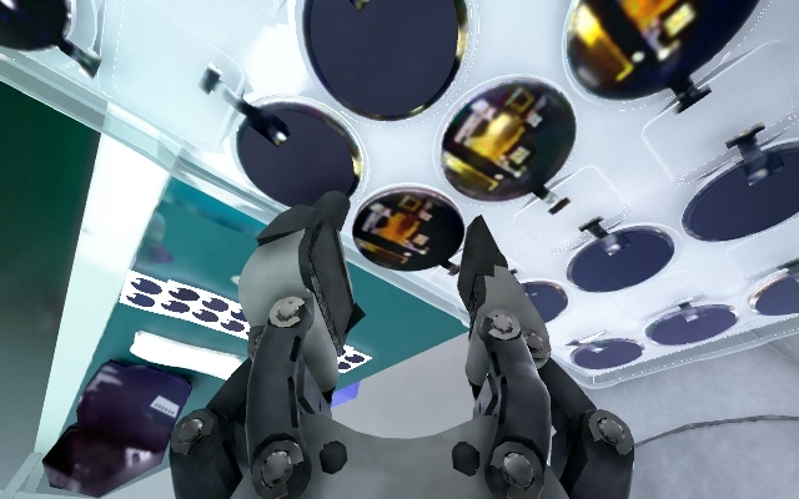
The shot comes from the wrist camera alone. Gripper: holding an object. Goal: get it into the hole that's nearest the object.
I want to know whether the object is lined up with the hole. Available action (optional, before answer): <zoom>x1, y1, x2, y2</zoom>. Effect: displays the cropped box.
<zoom>290, 90, 510, 310</zoom>
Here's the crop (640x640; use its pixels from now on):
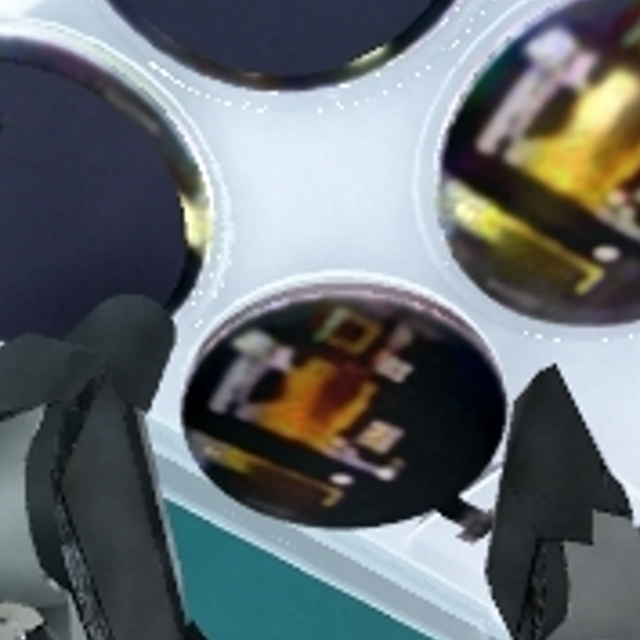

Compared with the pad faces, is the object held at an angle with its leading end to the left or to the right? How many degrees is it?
Hard to tell from this view: probably between 8.0 degrees left and 22.0 degrees right. A closer look or another angle would help.

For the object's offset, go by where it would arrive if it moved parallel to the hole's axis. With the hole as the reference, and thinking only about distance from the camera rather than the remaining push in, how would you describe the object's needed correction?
Further from the camera

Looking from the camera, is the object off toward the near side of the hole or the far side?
Near side
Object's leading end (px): [343, 412]
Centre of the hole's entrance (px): [342, 413]
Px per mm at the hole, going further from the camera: 4.8
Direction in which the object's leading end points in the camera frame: [0.01, -0.73, 0.68]
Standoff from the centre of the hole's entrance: 6.6 mm
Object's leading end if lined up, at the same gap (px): [342, 443]
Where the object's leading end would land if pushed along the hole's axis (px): [343, 382]
